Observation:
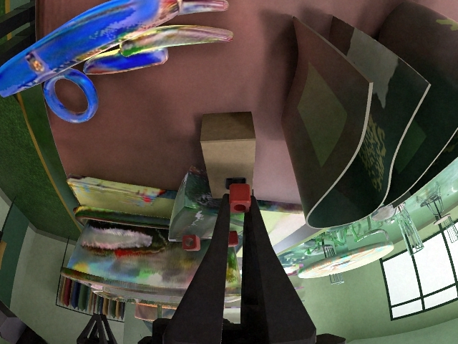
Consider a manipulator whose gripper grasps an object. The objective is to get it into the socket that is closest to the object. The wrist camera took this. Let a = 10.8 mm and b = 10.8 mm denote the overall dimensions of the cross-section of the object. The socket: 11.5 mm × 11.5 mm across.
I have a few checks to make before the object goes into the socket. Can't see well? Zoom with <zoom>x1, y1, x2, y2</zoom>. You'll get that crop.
<zoom>190, 120, 290, 220</zoom>
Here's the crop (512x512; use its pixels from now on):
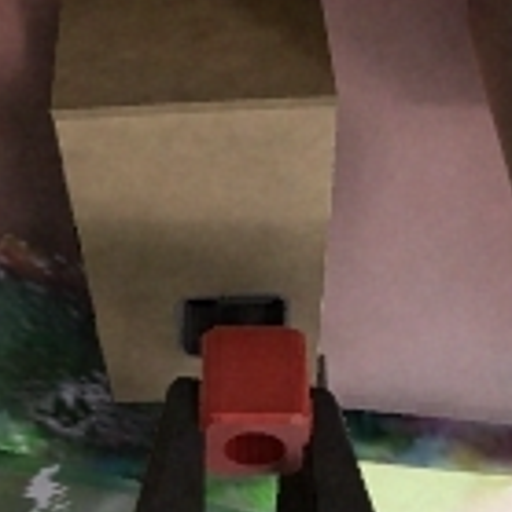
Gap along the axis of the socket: 5 mm

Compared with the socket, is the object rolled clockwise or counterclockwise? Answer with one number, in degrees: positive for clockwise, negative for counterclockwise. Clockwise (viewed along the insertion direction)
2
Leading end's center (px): (253, 355)

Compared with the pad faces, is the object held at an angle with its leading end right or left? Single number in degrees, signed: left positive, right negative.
0

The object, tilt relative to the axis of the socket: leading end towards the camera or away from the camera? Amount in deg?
Away, 5°
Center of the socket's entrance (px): (233, 327)
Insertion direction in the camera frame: [-0.03, -0.79, 0.61]
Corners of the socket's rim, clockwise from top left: (177, 299), (286, 294), (284, 353), (183, 357)
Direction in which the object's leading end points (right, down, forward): [0.02, -0.74, 0.67]
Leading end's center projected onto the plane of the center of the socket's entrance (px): (250, 318)

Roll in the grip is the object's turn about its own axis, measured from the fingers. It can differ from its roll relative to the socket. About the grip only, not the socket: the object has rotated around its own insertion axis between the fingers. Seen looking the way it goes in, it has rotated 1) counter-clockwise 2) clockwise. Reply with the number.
1

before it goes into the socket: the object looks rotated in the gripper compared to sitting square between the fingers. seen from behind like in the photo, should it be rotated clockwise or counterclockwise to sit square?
clockwise
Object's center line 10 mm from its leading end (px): (254, 432)
